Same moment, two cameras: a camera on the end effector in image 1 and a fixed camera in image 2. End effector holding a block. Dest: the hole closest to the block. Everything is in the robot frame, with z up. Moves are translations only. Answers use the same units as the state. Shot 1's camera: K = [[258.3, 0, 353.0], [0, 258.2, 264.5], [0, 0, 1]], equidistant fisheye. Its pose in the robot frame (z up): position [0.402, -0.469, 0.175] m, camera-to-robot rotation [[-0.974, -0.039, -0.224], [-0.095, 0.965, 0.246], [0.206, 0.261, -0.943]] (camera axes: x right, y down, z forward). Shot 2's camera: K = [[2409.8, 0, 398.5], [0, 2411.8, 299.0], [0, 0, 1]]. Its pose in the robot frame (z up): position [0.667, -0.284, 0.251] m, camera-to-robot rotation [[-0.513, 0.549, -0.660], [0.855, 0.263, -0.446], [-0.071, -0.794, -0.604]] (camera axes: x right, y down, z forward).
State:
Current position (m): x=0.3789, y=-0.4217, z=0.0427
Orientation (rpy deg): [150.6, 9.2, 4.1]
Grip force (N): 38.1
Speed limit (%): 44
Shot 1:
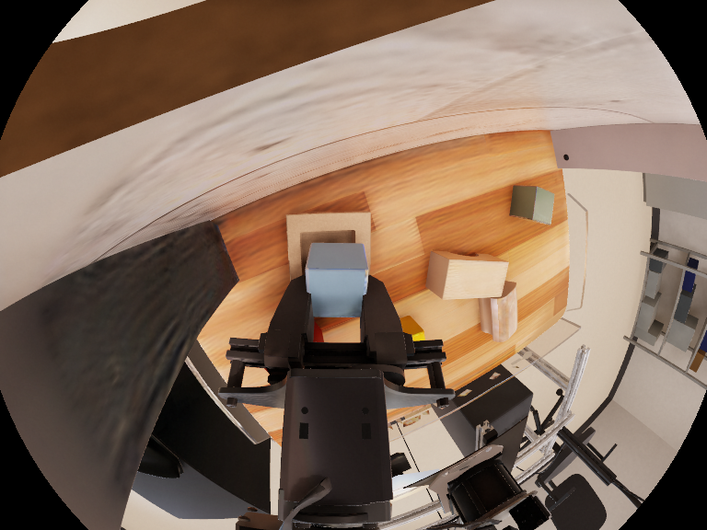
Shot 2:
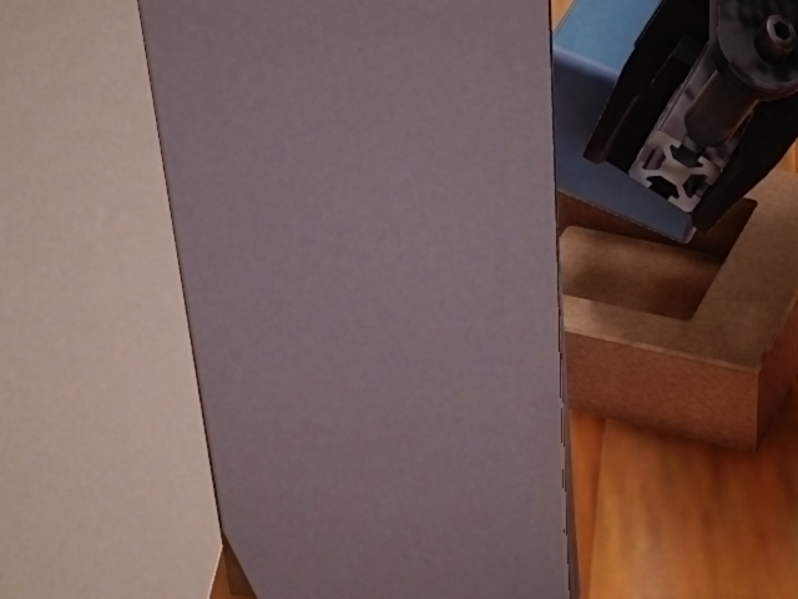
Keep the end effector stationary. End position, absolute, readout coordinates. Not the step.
x=0.3789, y=-0.4217, z=0.0427
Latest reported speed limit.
44%
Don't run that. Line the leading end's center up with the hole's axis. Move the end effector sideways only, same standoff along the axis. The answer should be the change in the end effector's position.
x=0.0033, y=-0.0005, z=0.0000
